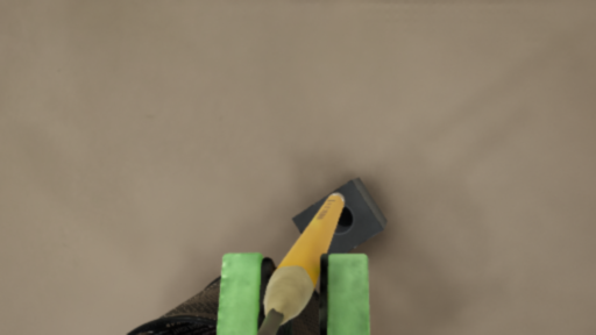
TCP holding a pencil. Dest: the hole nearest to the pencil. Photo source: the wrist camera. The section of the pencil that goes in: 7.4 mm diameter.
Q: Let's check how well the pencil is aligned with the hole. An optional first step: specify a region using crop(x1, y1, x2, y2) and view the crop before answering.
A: crop(300, 140, 420, 260)
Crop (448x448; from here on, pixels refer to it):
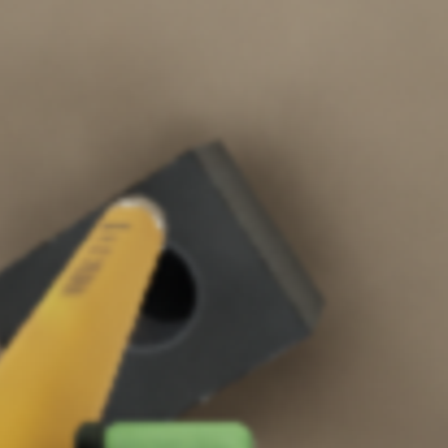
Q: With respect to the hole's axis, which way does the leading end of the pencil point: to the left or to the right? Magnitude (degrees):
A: Left, 5°
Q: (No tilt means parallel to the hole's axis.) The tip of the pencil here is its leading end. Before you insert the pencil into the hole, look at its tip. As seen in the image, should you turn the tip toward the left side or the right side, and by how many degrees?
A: The right side, 5 degrees
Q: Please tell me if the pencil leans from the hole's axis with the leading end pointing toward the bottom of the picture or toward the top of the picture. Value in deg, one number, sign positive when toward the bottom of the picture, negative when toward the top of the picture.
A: -1
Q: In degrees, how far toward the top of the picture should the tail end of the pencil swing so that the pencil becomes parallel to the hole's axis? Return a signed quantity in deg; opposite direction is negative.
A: 1
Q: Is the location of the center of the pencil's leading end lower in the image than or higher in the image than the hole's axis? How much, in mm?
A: Higher, 8.7 mm
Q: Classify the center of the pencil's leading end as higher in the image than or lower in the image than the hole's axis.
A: Higher
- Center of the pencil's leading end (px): (135, 224)
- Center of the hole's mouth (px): (142, 293)
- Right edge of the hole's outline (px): (197, 295)
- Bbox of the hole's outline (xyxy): [88, 240, 197, 347]
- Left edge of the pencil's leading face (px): (107, 224)
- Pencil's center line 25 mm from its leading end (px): (124, 245)
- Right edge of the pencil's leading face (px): (164, 225)
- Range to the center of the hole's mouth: 25.7 cm
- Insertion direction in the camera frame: [0.20, -0.02, 0.98]
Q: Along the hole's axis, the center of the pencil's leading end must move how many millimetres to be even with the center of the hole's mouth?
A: Unclear from nearly end-on: probably 0 to 16 mm. A side view would help.
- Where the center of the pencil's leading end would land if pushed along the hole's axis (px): (142, 221)
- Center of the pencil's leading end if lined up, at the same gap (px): (136, 299)
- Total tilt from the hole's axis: 5°
